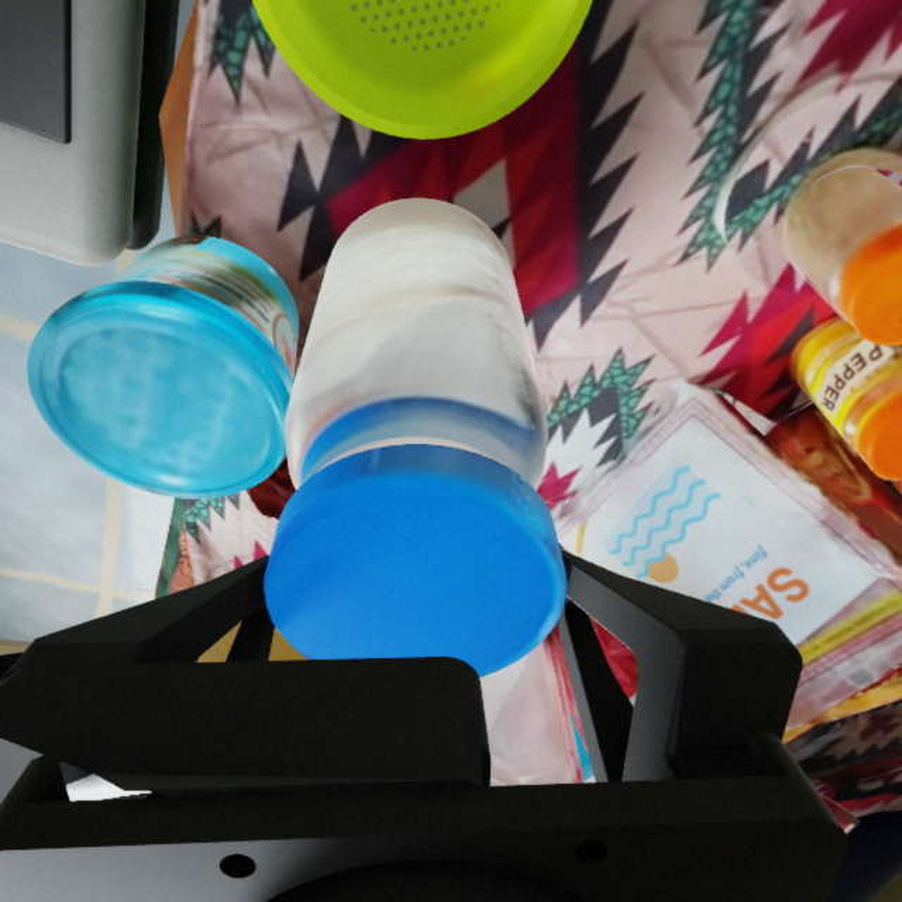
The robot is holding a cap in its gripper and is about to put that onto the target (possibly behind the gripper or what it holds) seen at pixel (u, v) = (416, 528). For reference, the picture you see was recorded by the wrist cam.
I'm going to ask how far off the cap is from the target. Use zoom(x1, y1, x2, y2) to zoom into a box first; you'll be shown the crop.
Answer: zoom(140, 220, 620, 700)
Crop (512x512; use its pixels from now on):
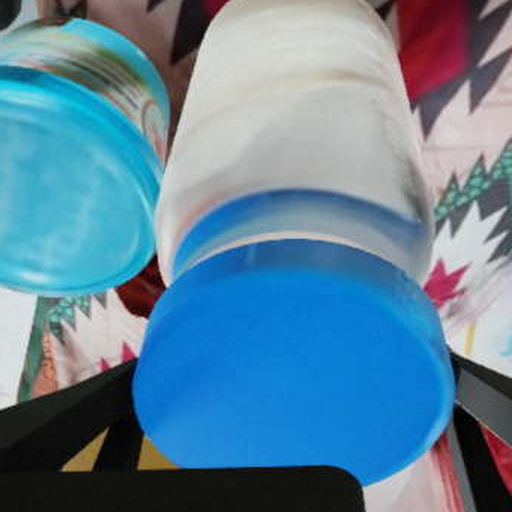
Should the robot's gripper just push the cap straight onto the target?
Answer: No. Tilt the cap's tail end 2 deg away from the viewer, pivoting on its leading end. Shift the cap 0.5 mm to the left and 5.6 mm away from the viewer. Then push it straight on.
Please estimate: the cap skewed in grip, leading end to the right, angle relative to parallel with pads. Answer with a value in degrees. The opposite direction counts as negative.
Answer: 1
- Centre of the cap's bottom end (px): [296, 355]
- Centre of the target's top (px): [294, 328]
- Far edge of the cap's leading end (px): [294, 445]
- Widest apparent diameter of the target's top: 255 px
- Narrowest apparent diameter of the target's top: 173 px
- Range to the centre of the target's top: 19.3 cm
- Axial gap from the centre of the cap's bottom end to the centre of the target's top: 14.8 mm
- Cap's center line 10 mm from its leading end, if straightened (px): [295, 386]
